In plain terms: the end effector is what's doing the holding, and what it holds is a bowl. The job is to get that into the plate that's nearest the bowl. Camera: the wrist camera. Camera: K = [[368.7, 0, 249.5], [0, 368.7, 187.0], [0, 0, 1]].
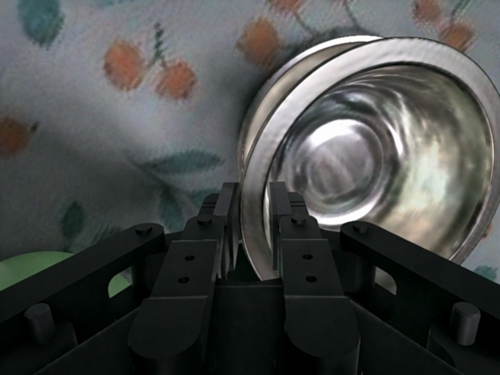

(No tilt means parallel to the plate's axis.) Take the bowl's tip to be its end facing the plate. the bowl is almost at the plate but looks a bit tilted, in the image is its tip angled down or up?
its tip is angled up.
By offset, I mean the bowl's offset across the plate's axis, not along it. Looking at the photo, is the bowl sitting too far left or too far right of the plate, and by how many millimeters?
Too far left, 14 mm
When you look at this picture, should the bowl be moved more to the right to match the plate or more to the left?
right
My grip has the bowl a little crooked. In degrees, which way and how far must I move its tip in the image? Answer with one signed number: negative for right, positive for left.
-8°
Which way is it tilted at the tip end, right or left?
left
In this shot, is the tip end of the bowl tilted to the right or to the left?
It's tilted to the left.
